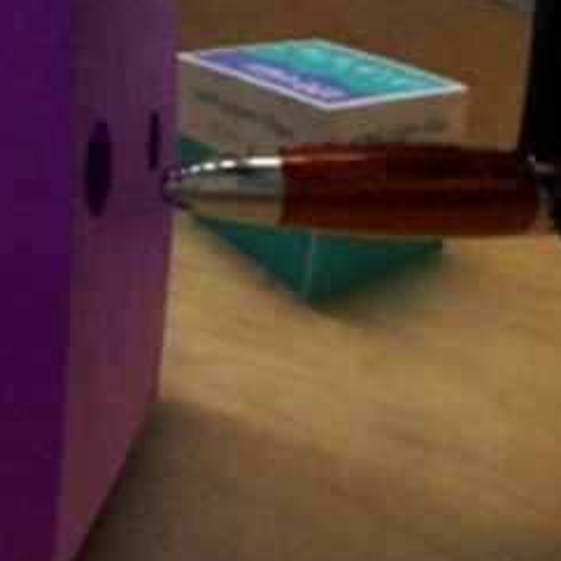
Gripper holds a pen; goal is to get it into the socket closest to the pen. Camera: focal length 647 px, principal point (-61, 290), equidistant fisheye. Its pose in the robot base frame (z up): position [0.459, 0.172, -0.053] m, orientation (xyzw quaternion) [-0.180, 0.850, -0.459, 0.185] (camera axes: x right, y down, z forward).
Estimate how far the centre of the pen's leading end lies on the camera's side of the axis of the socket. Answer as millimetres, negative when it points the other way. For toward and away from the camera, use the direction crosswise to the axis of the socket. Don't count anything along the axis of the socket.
-4

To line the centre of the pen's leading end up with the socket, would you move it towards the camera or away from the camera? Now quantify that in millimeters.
4 mm towards

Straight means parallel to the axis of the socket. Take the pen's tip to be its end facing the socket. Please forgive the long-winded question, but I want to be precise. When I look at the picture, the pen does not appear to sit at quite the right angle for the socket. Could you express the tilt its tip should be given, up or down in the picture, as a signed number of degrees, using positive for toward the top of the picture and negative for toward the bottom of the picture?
+6°

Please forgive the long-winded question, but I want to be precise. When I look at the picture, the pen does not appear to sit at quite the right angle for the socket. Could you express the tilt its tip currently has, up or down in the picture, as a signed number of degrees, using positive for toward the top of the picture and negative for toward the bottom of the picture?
-6°

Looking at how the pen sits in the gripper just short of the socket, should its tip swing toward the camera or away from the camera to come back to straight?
Its tip should swing 13° away from the camera.

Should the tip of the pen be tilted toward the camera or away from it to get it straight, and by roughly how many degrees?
Away from the camera, 13°

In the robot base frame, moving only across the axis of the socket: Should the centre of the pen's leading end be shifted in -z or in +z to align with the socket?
+z

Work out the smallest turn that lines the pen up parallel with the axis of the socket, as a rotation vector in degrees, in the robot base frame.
[0, 0, -14]

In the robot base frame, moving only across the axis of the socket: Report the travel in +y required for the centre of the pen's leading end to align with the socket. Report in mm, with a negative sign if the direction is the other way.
3

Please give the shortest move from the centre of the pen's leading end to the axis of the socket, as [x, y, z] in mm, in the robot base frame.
[0.0, 3.4, 3.1]

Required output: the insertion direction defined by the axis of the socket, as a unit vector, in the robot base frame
[1.00, 0.00, 0.00]

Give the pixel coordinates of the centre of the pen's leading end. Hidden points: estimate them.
(160, 186)

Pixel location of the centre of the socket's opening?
(99, 169)

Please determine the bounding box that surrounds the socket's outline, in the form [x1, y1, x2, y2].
[84, 119, 112, 218]

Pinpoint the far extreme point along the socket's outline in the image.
(112, 170)

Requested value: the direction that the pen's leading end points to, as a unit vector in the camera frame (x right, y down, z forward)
[-0.96, 0.00, 0.29]

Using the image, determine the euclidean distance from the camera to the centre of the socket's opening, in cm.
8.1 cm

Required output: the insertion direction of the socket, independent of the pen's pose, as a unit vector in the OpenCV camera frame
[-0.87, -0.14, 0.48]

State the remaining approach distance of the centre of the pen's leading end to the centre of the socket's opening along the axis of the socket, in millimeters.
7 mm

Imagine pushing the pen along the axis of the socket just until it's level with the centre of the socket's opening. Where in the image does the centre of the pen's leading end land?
(107, 182)

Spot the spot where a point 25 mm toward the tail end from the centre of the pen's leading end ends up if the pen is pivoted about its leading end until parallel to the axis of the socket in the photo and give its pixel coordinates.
(354, 209)

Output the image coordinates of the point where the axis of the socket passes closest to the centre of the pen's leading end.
(154, 173)
